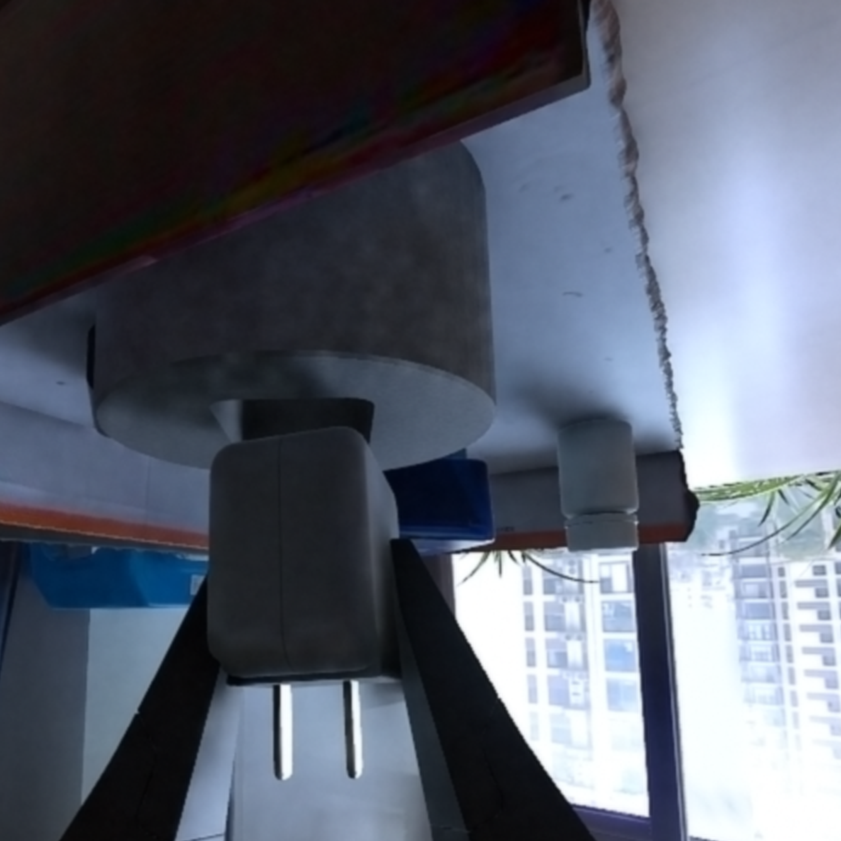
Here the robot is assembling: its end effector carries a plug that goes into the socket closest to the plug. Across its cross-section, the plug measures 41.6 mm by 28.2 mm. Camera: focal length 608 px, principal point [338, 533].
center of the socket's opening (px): [299, 434]
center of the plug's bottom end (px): [312, 464]
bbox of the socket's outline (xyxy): [204, 397, 376, 461]
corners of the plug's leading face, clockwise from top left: [214, 438], [354, 416], [390, 485], [282, 500]
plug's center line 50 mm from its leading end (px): [321, 725]
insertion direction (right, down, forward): [-0.02, -0.99, 0.13]
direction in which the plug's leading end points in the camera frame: [-0.04, -0.96, 0.28]

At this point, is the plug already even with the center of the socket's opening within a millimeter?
no
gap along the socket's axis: 8.4 mm
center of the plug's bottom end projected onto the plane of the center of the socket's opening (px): [312, 424]
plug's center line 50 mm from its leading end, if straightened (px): [315, 721]

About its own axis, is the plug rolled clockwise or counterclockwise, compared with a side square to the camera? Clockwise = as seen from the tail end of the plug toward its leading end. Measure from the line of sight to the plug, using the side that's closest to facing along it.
counterclockwise

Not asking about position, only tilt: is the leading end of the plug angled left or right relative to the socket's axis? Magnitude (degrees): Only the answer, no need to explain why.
left, 1.2°

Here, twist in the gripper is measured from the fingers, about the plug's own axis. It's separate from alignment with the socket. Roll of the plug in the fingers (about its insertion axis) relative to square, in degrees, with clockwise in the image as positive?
-14.6°

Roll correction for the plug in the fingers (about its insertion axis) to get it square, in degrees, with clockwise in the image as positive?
14.6°

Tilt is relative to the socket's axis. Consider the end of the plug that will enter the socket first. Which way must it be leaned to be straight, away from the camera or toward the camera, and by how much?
Toward the camera, 8.8°

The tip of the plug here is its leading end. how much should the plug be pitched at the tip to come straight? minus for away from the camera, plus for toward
+8.8°

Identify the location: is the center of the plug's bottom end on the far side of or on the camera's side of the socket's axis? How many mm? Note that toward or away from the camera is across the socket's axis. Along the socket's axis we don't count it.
camera's side, 7.2 mm

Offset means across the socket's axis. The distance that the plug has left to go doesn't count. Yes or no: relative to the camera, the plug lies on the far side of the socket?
No

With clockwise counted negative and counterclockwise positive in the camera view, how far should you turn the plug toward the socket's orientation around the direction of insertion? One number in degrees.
-13.7°
